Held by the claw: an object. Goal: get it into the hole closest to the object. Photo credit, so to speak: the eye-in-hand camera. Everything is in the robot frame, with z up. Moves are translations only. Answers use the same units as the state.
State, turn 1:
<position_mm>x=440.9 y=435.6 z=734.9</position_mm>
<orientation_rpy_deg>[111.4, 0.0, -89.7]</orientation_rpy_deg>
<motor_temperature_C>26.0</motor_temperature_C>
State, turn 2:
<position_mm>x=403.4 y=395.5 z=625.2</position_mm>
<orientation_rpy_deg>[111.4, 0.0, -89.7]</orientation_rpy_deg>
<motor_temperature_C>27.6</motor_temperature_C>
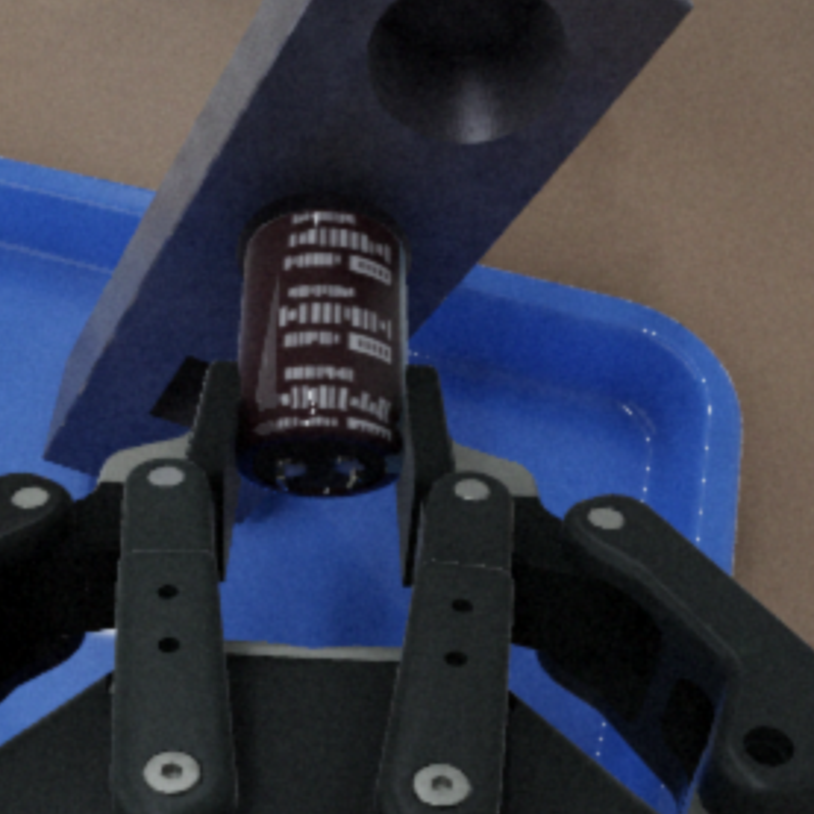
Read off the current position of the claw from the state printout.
x=403.4 y=395.5 z=625.2
